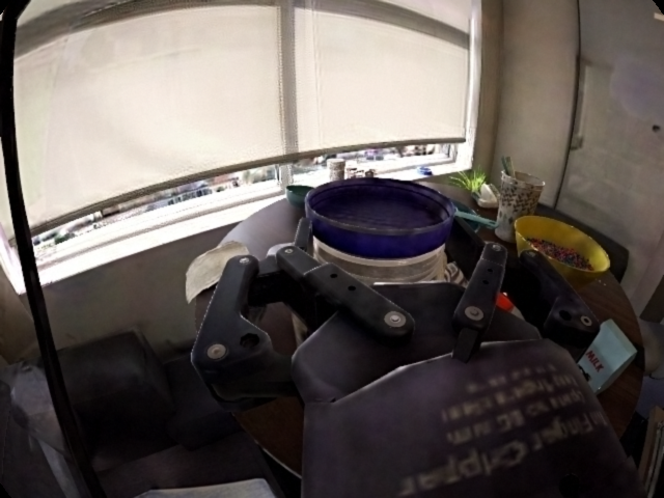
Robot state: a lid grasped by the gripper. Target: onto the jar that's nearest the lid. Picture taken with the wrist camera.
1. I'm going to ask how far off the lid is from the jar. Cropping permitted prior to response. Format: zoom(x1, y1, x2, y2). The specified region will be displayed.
zoom(240, 120, 540, 420)
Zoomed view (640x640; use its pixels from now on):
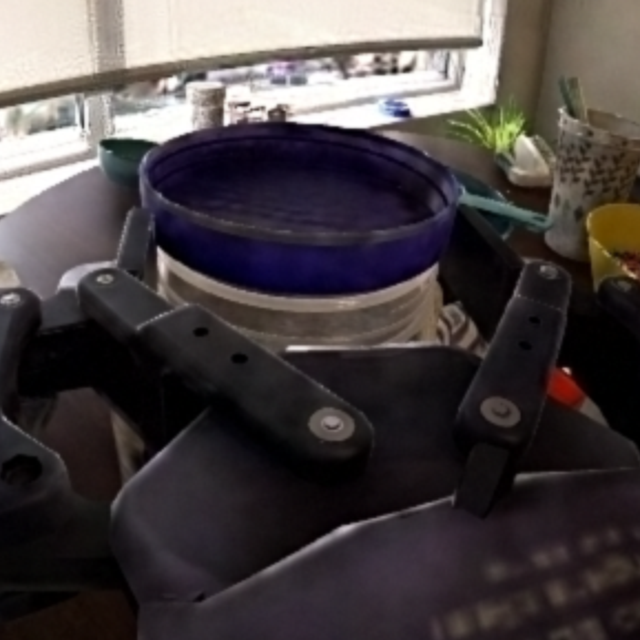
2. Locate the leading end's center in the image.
(296, 216)
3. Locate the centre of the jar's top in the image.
(296, 221)
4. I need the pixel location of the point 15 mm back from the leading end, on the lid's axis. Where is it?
(300, 168)
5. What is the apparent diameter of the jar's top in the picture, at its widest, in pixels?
290 px
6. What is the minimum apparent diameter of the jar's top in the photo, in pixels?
133 px
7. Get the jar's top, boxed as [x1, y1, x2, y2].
[149, 169, 439, 302]
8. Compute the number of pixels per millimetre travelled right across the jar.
3.2
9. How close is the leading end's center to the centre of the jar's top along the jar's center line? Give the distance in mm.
4 mm
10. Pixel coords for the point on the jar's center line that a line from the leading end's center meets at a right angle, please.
(297, 208)
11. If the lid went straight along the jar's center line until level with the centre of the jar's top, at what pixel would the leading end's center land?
(296, 229)
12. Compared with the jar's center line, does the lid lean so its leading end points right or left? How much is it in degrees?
0°
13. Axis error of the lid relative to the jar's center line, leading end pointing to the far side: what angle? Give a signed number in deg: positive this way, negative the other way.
-1
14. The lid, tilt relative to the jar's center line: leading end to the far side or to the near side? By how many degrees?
Near side, 1°
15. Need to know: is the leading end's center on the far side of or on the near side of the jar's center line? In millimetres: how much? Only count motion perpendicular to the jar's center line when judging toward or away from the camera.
Near side, 5 mm
